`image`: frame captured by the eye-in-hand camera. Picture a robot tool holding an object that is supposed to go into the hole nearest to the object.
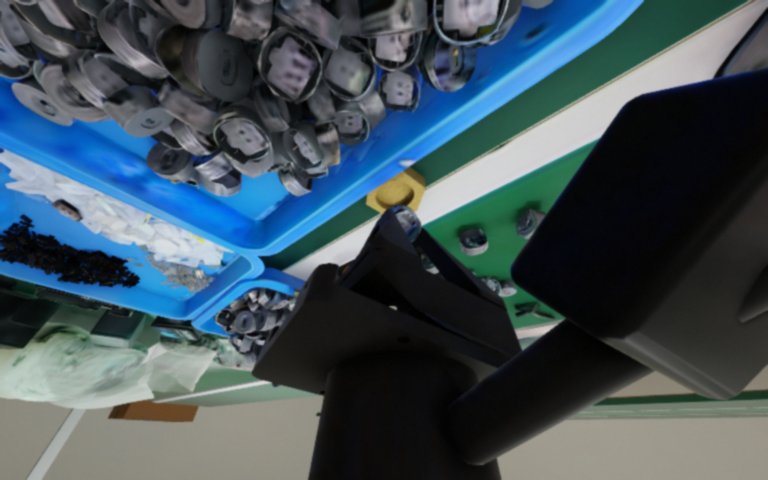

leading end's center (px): (398, 223)
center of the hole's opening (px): (394, 196)
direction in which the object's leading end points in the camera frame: [-0.14, -0.49, 0.86]
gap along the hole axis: 38.3 mm
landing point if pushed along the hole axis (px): (397, 188)
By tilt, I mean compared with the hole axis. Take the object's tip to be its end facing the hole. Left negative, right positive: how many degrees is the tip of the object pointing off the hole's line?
-10°
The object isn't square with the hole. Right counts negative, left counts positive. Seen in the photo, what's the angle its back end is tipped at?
-10°
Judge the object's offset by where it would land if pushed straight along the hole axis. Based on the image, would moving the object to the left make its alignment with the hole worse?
No
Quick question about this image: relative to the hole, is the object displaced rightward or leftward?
It's displaced rightward.
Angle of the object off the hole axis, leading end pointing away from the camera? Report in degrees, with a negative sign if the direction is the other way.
+21
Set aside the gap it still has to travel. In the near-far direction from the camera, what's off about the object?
It's too near the camera.
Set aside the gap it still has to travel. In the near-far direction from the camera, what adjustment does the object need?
Move it farther from the camera.
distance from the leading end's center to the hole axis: 9.4 mm
